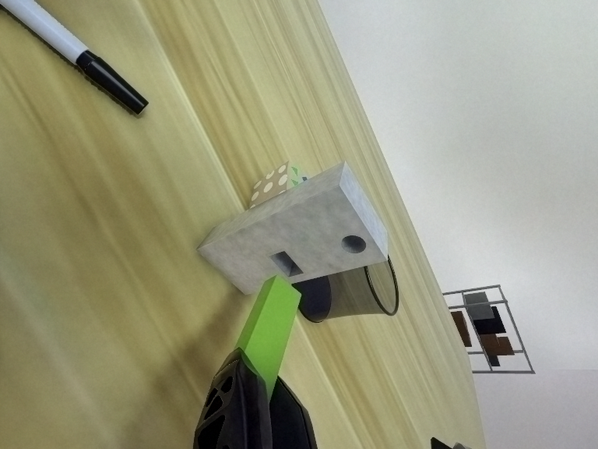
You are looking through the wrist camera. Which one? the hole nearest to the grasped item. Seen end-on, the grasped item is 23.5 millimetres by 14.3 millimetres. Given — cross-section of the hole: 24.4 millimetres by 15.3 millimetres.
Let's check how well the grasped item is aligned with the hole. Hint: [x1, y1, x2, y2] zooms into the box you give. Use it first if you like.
[200, 230, 380, 410]
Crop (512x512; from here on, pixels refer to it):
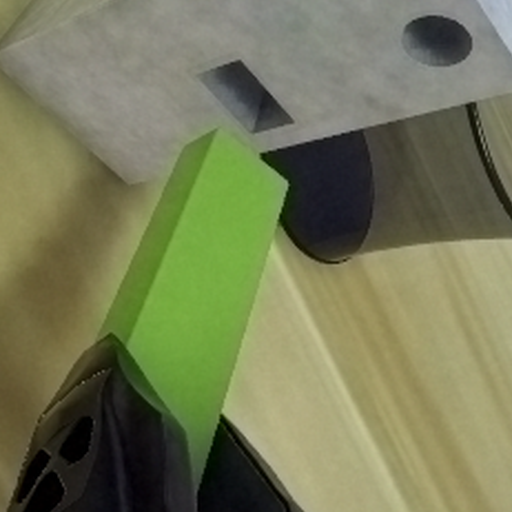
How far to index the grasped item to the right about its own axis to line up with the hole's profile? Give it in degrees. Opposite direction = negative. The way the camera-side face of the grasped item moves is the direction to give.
11
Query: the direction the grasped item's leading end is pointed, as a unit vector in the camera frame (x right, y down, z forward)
[0.25, -0.61, 0.75]
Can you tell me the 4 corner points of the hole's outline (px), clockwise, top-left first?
(194, 74), (240, 59), (295, 122), (250, 134)
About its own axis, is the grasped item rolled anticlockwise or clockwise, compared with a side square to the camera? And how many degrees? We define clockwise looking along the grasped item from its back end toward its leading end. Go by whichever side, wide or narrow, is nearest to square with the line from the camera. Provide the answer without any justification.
29° clockwise
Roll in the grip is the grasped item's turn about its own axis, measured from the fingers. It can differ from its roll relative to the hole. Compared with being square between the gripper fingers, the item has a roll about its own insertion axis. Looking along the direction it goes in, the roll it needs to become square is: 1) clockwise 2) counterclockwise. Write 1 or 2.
1
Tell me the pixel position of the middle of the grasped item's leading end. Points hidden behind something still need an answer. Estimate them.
(236, 162)
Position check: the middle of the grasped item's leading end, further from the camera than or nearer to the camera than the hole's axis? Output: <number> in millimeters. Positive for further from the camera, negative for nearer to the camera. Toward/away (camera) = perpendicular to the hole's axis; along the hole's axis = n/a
3.0
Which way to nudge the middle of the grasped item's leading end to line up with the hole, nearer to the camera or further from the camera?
nearer
